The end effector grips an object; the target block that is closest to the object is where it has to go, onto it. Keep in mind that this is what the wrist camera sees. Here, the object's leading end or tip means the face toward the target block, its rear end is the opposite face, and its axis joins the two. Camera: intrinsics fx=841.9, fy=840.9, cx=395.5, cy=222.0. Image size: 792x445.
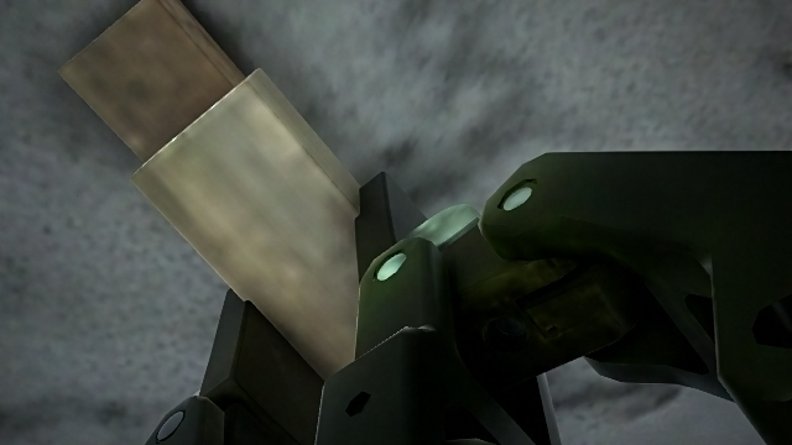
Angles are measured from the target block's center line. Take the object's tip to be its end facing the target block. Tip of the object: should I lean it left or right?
Left.
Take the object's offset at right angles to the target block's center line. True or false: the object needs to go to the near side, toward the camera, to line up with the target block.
True
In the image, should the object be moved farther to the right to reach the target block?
No
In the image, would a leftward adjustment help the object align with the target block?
Yes
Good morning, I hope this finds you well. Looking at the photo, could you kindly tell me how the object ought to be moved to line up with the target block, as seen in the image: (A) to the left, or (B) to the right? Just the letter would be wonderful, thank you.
A
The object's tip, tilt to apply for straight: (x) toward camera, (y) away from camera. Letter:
x
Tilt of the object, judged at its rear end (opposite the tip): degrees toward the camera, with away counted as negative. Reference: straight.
4°
